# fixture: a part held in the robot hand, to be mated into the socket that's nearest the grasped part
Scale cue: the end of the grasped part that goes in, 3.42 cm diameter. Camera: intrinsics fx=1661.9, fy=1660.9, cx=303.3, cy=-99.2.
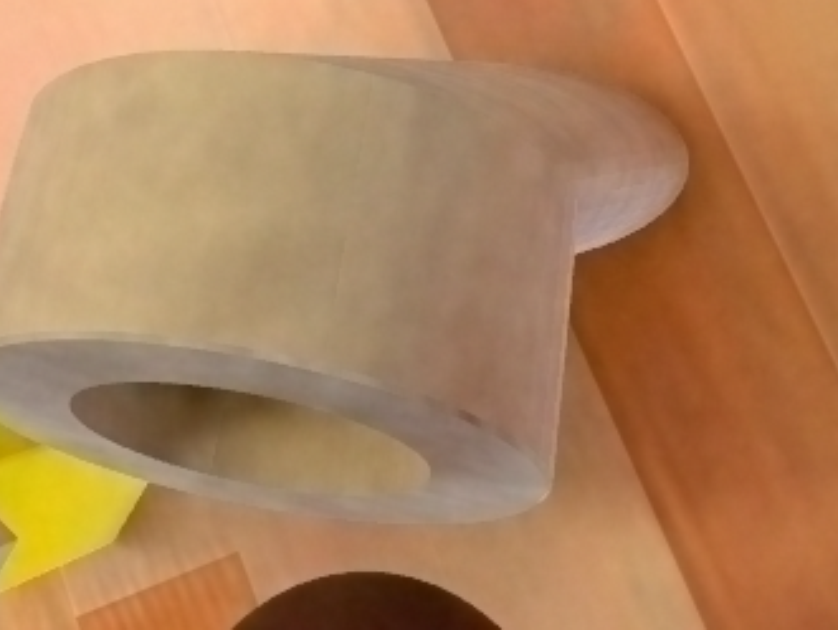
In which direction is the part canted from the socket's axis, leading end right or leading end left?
left
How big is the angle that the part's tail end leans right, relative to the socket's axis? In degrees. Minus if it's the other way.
5
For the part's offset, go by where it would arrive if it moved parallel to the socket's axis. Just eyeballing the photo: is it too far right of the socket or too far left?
It's too far right.
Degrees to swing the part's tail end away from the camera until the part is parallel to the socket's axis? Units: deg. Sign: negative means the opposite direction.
1
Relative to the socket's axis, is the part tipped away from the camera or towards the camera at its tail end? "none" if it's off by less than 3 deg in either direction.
none
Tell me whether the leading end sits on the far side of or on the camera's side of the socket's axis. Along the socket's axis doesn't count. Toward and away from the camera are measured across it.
camera's side
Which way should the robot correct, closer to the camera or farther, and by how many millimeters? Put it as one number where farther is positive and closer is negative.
+6 mm
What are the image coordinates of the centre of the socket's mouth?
(248,442)
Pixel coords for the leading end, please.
(382,575)
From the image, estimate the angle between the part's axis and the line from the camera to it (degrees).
79 deg
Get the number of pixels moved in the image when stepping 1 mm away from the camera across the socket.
2.4
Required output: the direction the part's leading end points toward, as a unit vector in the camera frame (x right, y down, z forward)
[0.10, -0.84, 0.54]
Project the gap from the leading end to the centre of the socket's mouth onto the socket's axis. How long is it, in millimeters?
11 mm
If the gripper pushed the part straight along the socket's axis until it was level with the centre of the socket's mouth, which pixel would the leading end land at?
(399,457)
